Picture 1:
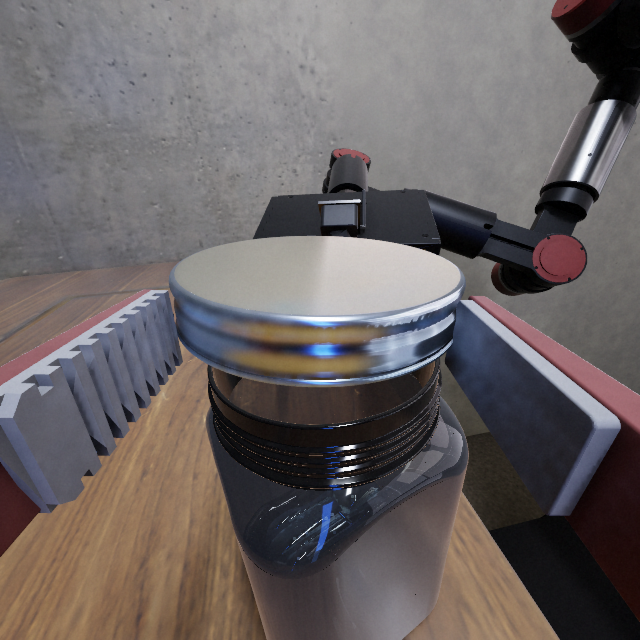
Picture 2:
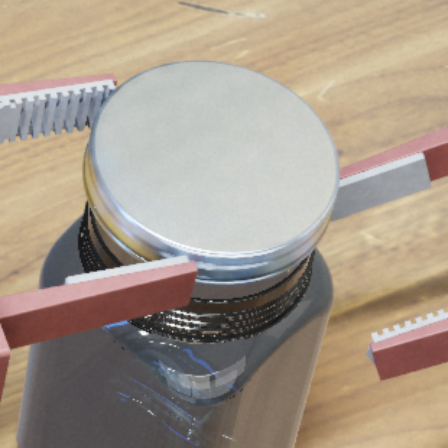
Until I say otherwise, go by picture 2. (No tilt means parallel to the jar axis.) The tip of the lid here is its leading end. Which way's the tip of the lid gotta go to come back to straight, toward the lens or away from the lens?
Toward

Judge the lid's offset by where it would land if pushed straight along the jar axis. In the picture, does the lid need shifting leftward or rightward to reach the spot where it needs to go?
It needs shifting rightward.

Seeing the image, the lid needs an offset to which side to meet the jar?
The right

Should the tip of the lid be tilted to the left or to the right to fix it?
The tip should be tilted to the right.
